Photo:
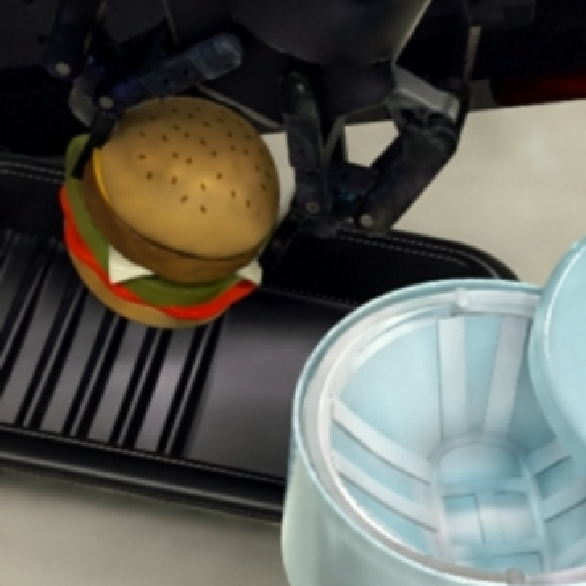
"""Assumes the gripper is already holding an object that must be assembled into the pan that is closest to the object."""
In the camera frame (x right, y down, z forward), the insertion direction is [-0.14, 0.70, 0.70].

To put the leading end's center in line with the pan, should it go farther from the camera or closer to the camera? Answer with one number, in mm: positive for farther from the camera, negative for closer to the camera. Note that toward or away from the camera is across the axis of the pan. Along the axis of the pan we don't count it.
-19
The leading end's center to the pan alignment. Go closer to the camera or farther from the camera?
Closer
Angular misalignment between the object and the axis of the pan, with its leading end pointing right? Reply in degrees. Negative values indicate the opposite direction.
-16.6
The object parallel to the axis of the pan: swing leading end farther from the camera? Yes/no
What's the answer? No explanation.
No
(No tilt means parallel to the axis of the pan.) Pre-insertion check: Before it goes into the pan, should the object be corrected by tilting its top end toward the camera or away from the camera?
Its top end should be tilted 8.1° away from the camera.
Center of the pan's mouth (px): [195, 327]
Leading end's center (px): [150, 252]
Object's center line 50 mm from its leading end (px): [195, 171]
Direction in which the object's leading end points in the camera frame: [-0.42, 0.55, 0.72]
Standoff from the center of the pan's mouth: 18 mm
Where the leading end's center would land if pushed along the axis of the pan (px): [148, 288]
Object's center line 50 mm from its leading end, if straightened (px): [156, 149]
